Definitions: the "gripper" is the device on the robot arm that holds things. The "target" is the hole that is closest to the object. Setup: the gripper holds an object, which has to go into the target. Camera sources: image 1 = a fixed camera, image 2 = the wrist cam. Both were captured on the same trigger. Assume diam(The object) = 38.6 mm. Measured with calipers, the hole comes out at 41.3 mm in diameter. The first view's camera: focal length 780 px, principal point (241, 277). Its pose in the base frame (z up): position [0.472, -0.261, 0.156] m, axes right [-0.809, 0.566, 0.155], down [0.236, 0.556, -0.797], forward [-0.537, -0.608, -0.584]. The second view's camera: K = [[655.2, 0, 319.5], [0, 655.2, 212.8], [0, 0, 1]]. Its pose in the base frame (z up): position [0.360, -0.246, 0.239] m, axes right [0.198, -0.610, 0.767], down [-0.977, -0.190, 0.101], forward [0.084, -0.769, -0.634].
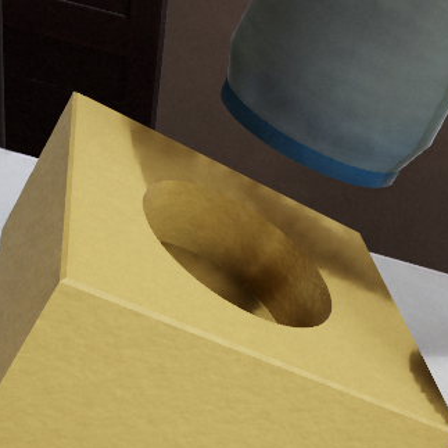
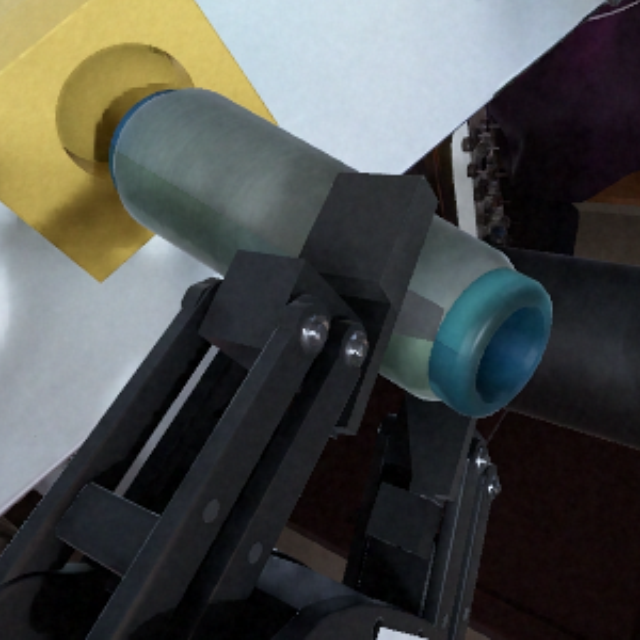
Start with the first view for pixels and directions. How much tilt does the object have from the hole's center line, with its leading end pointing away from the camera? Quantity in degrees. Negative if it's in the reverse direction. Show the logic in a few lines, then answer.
Leading end at (309, 132)
20 mm back along its center line: (365, 27)
If it were straight, that would be at (377, 34)
The difference has a component of 0.7 px nearer to the camera
At about 0.63 px/mm, that's 0.7 / 0.63 = 1.1 mm
Its back end leans asin(1.1 / 20) = 3° that way, so its leading end points further from the camera
=> 3
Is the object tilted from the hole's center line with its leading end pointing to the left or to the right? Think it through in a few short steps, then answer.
Leading end at (309, 132)
20 mm back along its center line: (365, 27)
If it were straight, that would be at (377, 34)
The difference has a component of 13.5 px to the left
At about 6.05 px/mm, that's 13.5 / 6.05 = 2.2 mm
Its back end leans asin(2.2 / 20) = 6° that way, so its leading end points to the right
=> right
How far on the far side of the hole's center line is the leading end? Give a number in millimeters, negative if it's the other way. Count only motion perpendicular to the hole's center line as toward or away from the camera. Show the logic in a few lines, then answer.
The first view: leading end at (309, 132), hole at (240, 249)
The second view: leading end at (172, 154), hole at (131, 115)
Let g be the gap along the axis, d the offset away from the first view's camera, and s the offset to the right in the first view
s ≈ -2.0 mm
In the first view it looks 23.9 mm out along the axis: 0.92 g + 0.4 d = 23.9
In the second view it looks 14.2 mm out along the axis: 0.44 g + 0.78 d - 0.44 s = 14.2
Solving: g = 24.6 mm, d = 3.2 mm
=> 3.2
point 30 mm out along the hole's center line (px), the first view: (333, 117)
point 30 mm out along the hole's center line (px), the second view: (170, 153)
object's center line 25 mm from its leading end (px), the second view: (221, 183)
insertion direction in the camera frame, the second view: [-0.54, -0.43, 0.73]
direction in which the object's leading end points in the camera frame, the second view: [-0.62, -0.34, 0.70]
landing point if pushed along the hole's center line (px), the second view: (140, 123)
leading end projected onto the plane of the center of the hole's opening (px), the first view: (235, 238)
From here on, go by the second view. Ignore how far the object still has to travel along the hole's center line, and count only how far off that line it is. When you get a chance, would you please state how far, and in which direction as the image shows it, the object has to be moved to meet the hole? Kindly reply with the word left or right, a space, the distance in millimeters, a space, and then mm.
left 2.3 mm
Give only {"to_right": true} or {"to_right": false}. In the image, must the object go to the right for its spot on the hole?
{"to_right": false}
